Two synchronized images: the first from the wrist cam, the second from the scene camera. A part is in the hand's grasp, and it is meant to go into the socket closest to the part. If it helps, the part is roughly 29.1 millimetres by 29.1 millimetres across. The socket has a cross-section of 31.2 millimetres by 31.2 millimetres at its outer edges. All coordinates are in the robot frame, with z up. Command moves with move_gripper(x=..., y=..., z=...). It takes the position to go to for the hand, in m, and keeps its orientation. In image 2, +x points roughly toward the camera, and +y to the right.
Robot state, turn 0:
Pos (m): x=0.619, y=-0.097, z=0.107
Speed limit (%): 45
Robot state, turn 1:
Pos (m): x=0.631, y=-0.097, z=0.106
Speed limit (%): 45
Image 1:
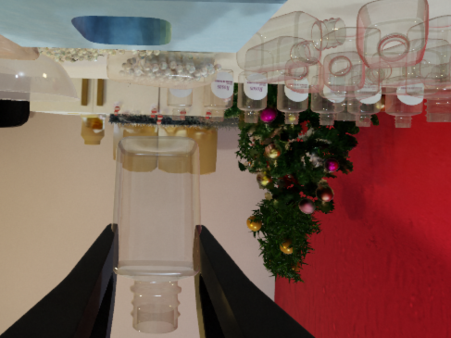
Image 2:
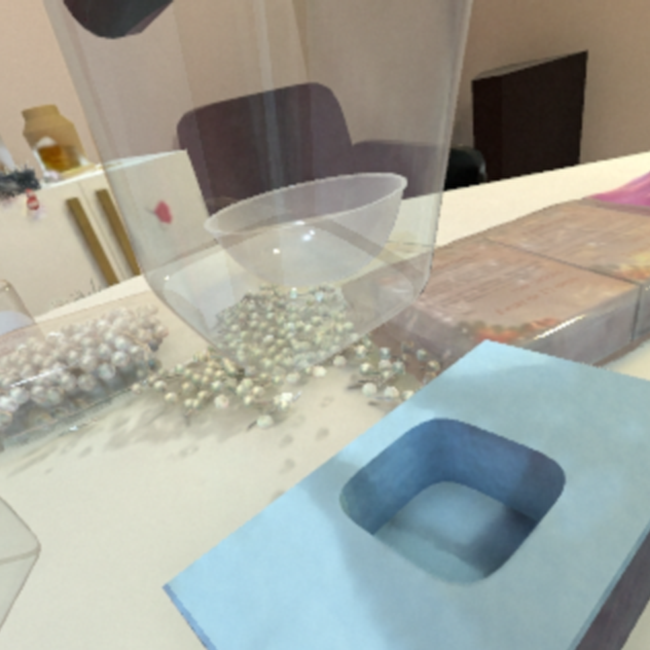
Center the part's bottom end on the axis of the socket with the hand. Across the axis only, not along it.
move_gripper(x=0.632, y=-0.080, z=0.106)
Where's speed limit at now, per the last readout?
45%
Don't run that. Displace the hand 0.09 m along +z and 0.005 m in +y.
move_gripper(x=0.631, y=-0.092, z=0.196)
